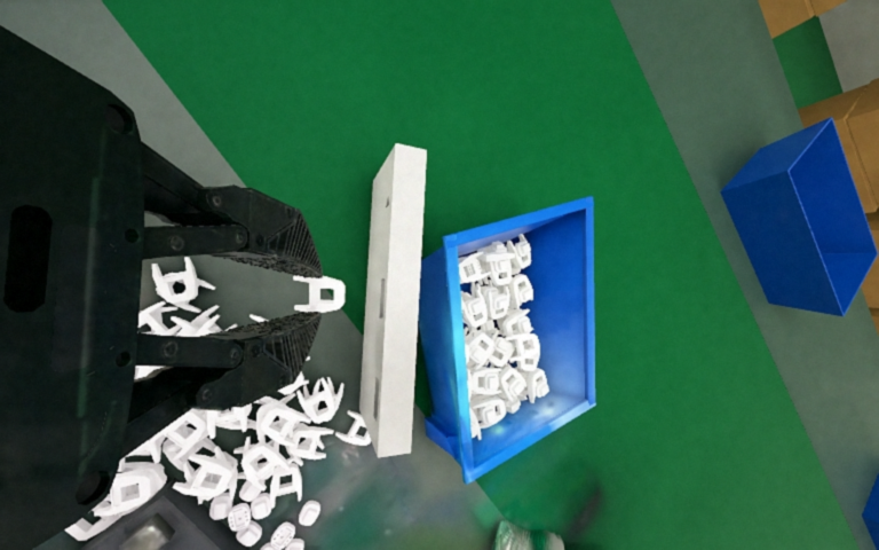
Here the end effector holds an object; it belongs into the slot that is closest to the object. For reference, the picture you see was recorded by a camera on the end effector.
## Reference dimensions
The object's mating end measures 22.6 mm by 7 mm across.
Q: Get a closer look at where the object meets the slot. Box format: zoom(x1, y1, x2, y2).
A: zoom(280, 200, 440, 360)
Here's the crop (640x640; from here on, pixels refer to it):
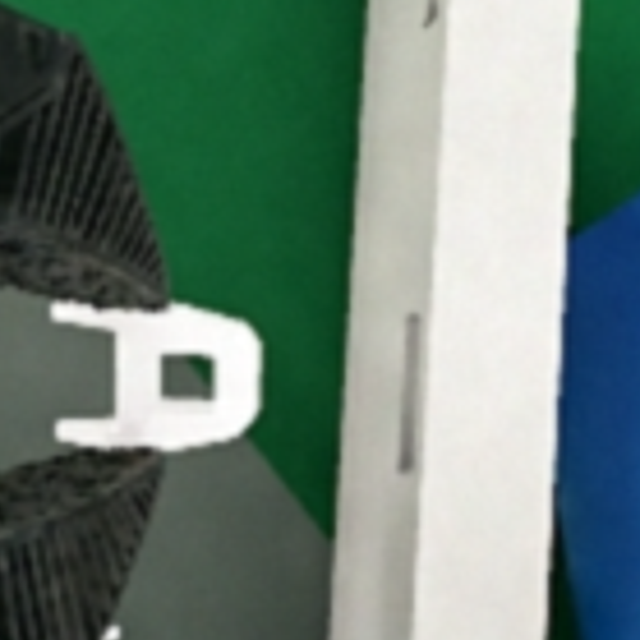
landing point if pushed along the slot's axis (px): (423, 386)

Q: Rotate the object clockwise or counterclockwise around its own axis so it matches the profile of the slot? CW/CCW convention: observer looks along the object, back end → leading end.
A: counterclockwise
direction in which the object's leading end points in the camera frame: [0.99, 0.05, 0.15]
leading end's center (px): (257, 379)
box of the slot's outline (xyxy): [397, 314, 421, 479]

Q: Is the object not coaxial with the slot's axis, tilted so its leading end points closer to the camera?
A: yes
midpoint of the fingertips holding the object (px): (126, 378)
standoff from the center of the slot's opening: 26.2 mm
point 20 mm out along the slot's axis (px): (289, 391)

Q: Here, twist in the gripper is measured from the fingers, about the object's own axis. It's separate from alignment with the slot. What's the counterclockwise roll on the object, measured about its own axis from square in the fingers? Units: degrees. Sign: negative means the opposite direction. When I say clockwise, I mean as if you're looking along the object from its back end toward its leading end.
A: -17

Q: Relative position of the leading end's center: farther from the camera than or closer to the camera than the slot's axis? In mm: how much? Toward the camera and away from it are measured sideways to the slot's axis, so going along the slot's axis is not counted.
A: Unclear from this view: somewhere between 19.0 mm closer and 3.0 mm closer. I'd look again from closer, or from another side.
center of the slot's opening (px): (409, 395)
